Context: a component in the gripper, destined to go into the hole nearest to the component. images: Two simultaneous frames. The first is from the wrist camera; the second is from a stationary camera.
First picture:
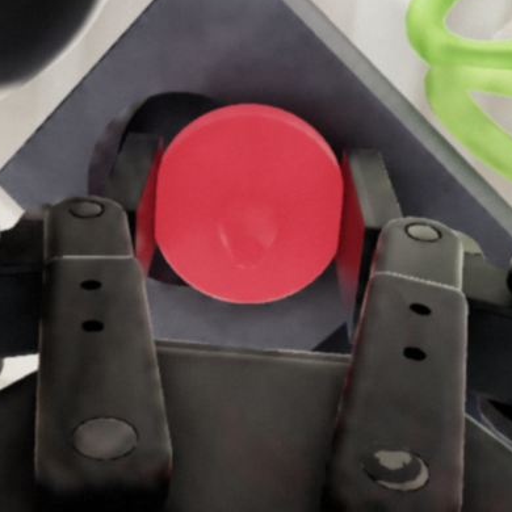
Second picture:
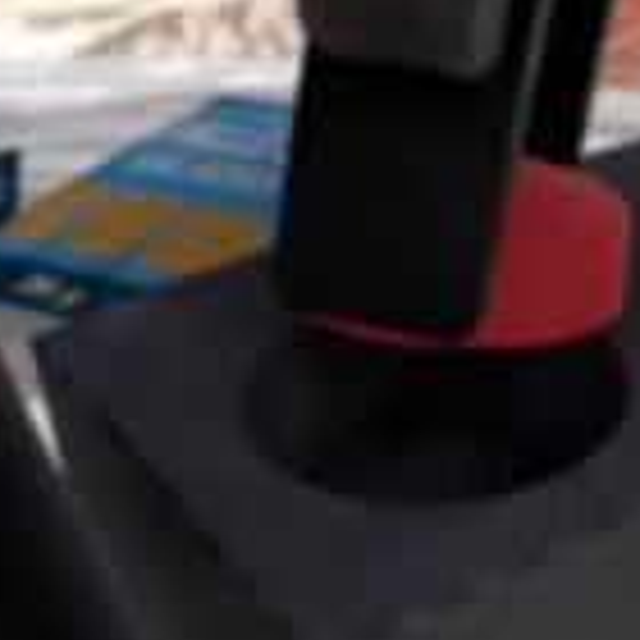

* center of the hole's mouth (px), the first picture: [182, 191]
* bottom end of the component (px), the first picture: [248, 197]
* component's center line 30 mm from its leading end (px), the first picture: [247, 246]
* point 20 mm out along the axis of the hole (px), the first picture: [156, 216]
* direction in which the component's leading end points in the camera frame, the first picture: [0.05, -0.28, 0.96]
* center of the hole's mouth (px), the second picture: [434, 384]
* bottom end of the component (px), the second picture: [455, 288]
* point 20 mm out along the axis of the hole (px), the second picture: [429, 221]
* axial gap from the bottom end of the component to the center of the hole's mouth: 3.9 mm
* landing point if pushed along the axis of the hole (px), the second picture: [456, 316]
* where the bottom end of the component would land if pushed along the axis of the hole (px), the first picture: [251, 192]
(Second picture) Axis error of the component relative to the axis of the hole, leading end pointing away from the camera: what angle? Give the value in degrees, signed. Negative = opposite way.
-9.3
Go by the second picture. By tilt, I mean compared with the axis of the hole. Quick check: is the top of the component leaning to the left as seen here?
No.
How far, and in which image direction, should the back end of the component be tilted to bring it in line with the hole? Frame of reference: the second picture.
4.2° to the left
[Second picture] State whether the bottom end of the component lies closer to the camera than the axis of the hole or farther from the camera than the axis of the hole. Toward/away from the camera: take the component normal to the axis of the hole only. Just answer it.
farther
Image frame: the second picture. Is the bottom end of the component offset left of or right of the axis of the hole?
right
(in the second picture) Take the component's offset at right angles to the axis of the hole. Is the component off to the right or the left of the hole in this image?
The right
